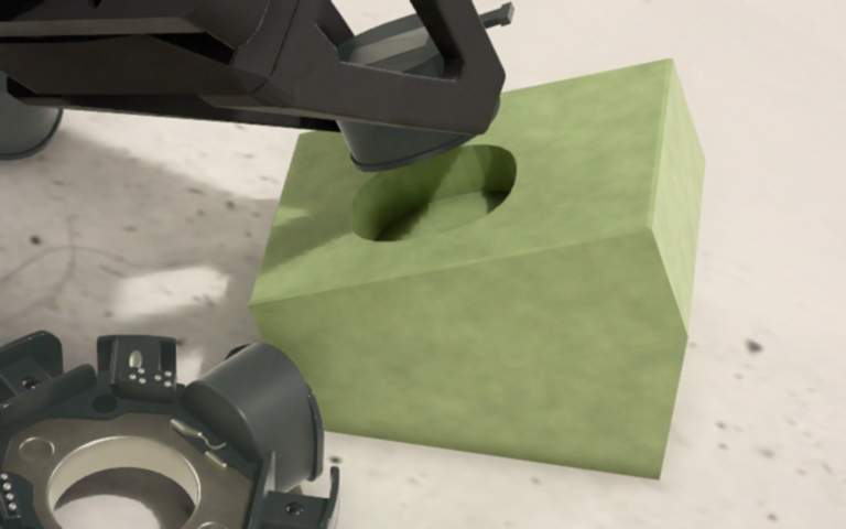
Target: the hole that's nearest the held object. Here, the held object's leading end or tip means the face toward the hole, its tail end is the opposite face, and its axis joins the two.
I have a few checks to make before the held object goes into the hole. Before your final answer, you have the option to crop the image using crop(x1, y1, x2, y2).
crop(290, 50, 600, 360)
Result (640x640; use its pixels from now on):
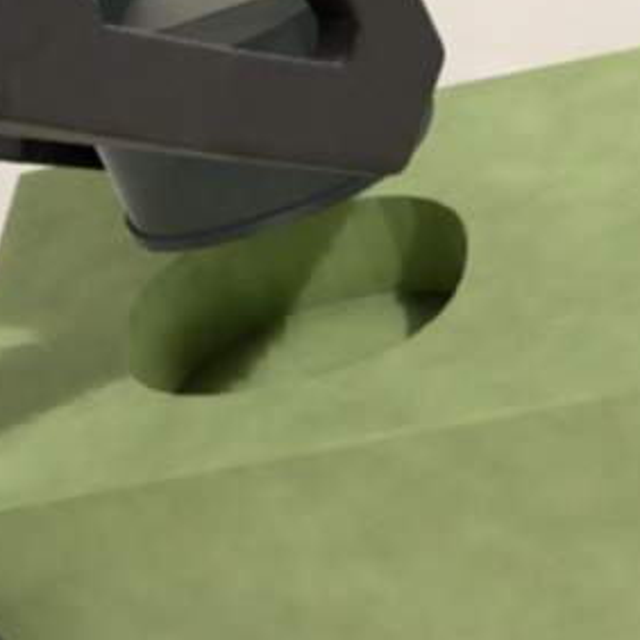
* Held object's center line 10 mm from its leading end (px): [243, 84]
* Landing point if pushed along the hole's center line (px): [321, 269]
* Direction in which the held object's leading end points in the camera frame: [0.39, 0.82, 0.43]
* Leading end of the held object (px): [282, 167]
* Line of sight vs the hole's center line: 59.1 degrees
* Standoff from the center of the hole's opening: 13 mm
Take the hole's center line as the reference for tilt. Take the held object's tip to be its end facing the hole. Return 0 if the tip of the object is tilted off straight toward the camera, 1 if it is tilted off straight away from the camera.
0
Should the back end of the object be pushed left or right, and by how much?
Right, 3.8°
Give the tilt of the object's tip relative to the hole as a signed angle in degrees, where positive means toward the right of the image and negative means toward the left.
+3.8°
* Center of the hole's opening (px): [294, 294]
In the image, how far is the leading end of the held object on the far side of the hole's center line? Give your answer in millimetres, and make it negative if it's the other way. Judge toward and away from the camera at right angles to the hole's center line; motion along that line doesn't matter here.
3
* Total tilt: 7.8 degrees
